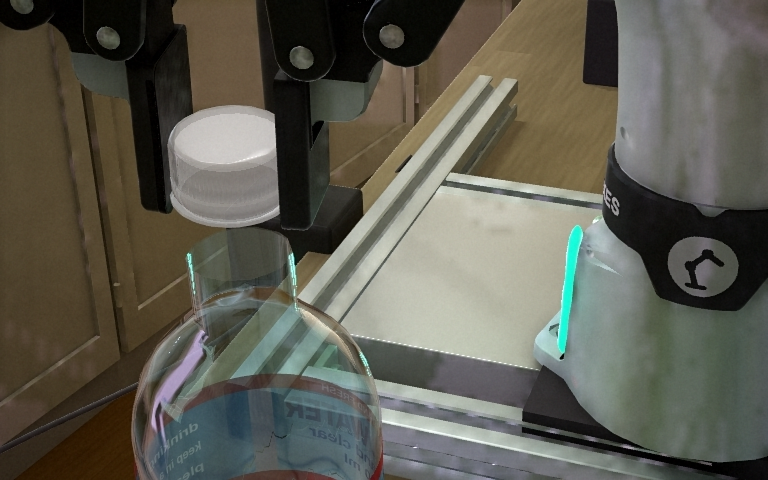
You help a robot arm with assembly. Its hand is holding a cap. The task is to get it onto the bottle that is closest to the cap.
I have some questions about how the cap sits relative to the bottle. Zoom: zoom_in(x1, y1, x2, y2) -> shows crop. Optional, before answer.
zoom_in(160, 110, 390, 340)
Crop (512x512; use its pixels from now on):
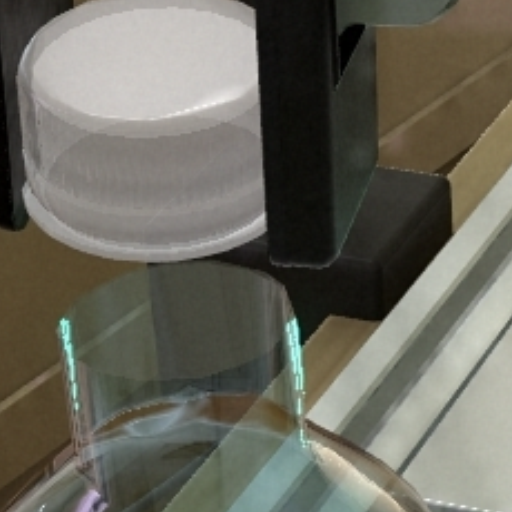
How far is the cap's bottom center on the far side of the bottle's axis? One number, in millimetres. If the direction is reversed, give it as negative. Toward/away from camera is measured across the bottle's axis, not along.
-0.1
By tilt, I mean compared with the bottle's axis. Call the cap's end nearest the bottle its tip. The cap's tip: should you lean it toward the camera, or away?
toward
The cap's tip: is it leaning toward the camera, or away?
away
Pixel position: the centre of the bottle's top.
[177, 318]
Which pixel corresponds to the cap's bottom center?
[164, 179]
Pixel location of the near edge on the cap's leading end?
[172, 262]
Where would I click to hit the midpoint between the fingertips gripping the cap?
[173, 194]
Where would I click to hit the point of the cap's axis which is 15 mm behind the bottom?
[153, 52]
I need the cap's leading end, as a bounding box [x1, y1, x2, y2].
[23, 103, 305, 262]
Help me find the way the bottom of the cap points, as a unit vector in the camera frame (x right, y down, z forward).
[0.00, 0.80, 0.60]
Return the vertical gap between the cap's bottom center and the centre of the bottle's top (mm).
16.2 mm
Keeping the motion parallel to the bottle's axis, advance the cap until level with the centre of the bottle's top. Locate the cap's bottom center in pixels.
[178, 318]
